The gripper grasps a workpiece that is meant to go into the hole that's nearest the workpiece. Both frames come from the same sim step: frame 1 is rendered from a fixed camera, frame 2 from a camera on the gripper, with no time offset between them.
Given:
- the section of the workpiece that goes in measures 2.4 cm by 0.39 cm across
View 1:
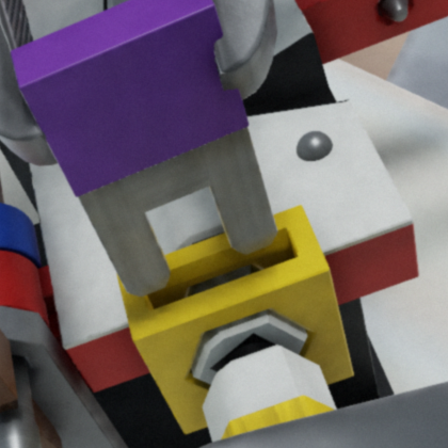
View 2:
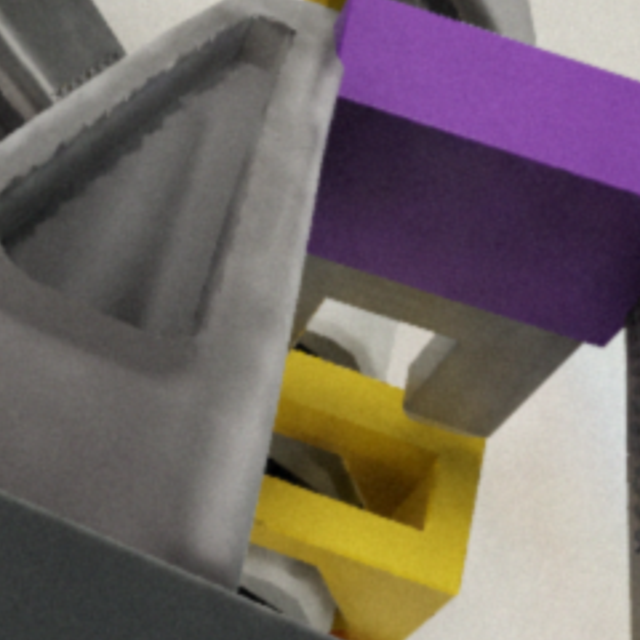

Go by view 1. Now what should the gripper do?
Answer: Twist the workpiece 2 deg clockwise, as seen from its top. Move the workpiece 1.9 mm right and 3.2 mm to the far side. Then slide it straight in.
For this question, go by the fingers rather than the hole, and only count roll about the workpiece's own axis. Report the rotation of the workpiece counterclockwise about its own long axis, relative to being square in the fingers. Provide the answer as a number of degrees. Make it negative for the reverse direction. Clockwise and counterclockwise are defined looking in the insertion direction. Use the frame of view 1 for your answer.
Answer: 7
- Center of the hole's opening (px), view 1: (218, 269)
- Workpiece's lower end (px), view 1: (204, 267)
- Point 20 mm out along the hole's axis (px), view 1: (183, 178)
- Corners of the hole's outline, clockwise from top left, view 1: (140, 281), (286, 228), (298, 256), (148, 310)
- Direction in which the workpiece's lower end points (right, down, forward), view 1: [0.28, 0.55, 0.79]
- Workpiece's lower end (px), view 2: (332, 384)
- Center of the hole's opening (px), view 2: (283, 438)
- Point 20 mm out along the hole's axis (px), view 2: (359, 331)
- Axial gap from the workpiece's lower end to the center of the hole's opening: 5.0 mm
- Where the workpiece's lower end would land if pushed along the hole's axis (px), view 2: (314, 409)
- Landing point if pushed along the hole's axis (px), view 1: (212, 287)
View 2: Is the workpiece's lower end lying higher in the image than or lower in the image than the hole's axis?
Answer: Higher
